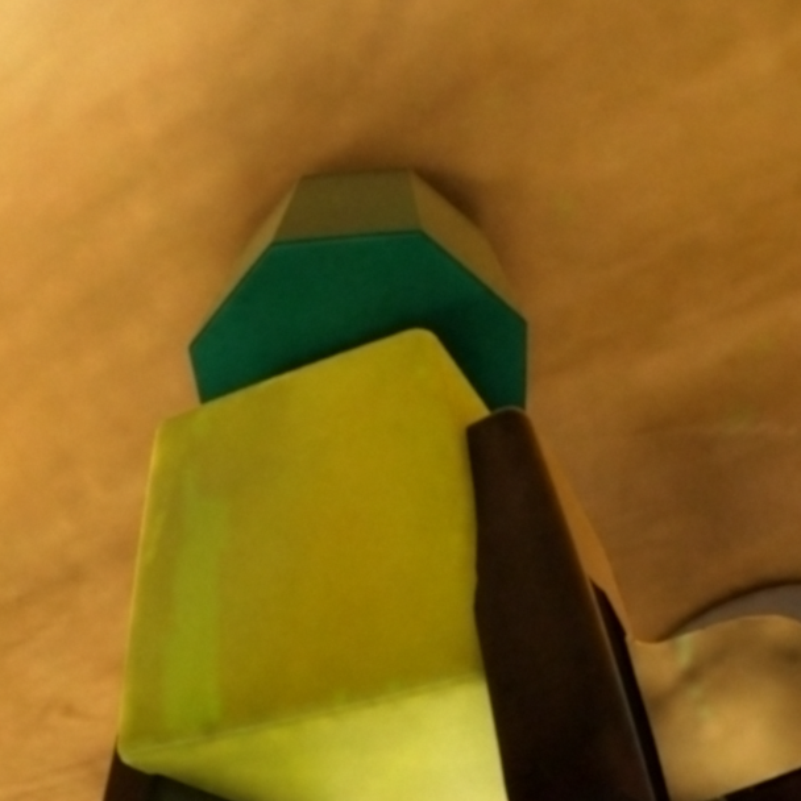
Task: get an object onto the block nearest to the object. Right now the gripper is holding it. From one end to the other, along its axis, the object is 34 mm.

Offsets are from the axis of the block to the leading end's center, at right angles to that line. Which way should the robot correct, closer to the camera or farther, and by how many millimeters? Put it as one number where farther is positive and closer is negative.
-2.1 mm
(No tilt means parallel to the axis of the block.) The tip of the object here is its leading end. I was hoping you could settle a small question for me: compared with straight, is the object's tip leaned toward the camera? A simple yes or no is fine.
Yes
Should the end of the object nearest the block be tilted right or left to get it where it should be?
right
